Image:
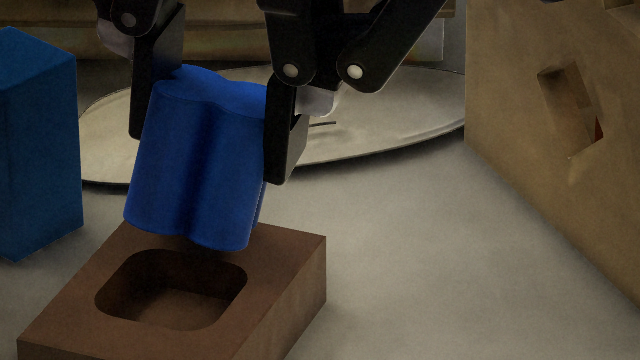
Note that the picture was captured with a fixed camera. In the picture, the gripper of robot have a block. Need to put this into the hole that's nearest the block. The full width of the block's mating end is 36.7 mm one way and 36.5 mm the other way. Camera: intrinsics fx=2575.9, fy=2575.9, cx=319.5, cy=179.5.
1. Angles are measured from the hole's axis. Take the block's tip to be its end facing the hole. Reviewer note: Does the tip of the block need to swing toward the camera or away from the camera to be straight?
The tip needs to swing 11° away from the camera.

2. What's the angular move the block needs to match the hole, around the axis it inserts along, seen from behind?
13 degrees clockwise

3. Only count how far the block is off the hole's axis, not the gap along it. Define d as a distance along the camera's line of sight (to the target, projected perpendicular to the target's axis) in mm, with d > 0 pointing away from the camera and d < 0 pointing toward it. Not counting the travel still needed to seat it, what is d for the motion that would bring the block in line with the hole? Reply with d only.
-17.8

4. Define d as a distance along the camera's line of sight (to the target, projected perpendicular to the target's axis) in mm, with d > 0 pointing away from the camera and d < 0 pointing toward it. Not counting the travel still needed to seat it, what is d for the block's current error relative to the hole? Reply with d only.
17.8

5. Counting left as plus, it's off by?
-6.1 mm

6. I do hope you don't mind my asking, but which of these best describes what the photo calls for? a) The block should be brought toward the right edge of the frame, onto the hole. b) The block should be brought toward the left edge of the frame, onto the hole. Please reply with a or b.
b

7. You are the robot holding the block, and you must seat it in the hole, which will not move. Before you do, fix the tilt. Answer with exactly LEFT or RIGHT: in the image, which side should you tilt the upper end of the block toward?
LEFT

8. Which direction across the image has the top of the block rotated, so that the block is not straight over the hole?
Right
